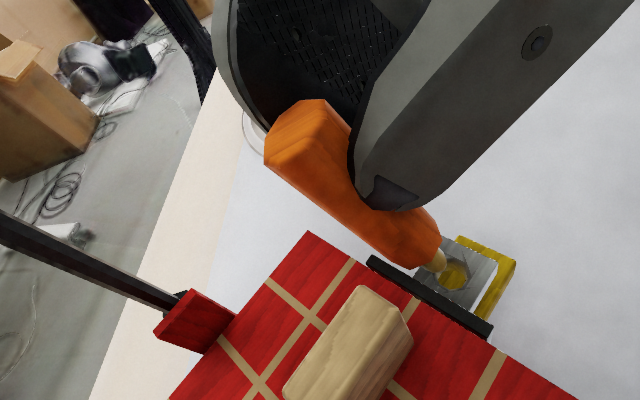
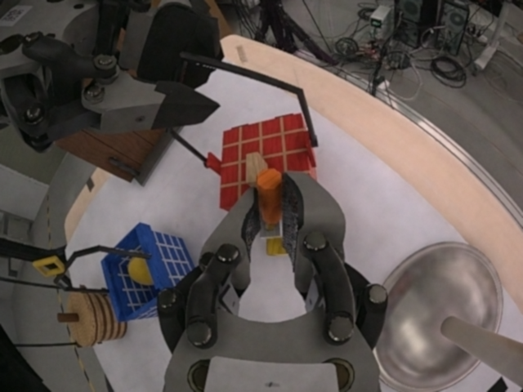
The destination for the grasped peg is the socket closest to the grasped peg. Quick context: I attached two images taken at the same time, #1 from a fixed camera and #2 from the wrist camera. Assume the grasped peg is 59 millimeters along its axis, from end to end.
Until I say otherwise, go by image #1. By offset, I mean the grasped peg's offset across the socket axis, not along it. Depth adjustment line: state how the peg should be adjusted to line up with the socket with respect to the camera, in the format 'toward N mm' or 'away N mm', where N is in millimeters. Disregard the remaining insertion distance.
toward 1.7 mm
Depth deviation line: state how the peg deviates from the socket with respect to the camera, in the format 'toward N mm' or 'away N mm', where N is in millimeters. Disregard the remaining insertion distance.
away 1.7 mm
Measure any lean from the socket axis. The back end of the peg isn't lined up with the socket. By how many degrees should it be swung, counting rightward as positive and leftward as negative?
+19°
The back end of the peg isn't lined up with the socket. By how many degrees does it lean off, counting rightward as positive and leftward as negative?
-19°
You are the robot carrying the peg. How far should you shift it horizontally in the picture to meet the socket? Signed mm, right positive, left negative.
+2.5 mm
